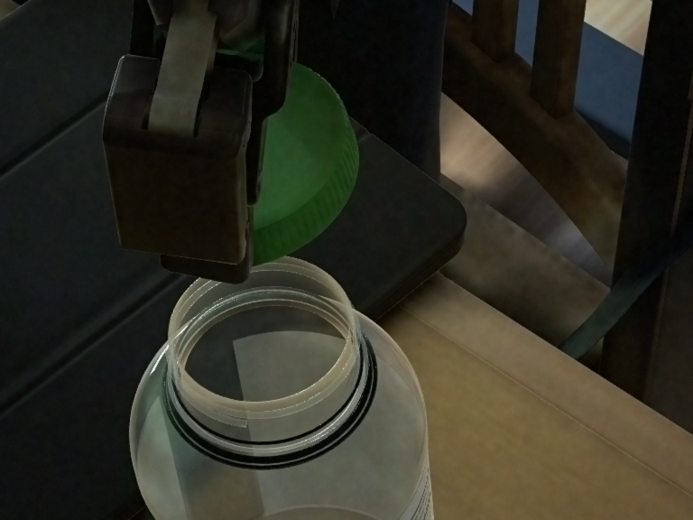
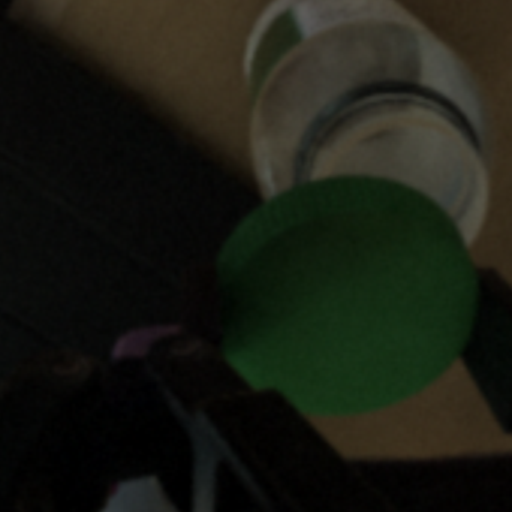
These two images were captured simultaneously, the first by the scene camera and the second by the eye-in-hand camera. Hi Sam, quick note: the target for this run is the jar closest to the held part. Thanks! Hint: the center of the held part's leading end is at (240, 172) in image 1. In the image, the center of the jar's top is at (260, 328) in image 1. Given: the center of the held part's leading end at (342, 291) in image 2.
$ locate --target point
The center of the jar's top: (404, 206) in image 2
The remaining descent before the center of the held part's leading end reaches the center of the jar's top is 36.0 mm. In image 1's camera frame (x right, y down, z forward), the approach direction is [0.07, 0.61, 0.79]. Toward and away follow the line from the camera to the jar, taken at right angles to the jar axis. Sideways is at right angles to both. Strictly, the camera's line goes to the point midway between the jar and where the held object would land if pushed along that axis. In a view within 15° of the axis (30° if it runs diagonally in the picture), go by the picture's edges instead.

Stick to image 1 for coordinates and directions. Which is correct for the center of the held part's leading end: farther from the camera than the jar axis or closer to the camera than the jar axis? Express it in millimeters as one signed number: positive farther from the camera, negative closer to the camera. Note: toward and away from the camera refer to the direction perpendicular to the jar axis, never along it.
22
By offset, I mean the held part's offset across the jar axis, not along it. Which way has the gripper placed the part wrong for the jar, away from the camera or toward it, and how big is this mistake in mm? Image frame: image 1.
Away from the camera, 22 mm.
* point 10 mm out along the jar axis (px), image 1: (256, 304)
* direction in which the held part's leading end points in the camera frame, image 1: [0.18, 0.59, 0.79]
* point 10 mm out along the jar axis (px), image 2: (412, 222)
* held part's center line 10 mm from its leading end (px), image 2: (349, 319)
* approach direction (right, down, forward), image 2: [0.04, -0.52, 0.85]
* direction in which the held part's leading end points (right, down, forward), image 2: [0.01, -0.61, 0.79]
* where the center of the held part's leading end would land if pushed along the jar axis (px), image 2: (325, 220)
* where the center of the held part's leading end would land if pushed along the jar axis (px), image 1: (255, 261)
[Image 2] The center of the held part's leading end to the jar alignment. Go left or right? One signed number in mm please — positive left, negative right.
-21
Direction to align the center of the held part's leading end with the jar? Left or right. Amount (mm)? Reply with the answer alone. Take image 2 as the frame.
21 mm right
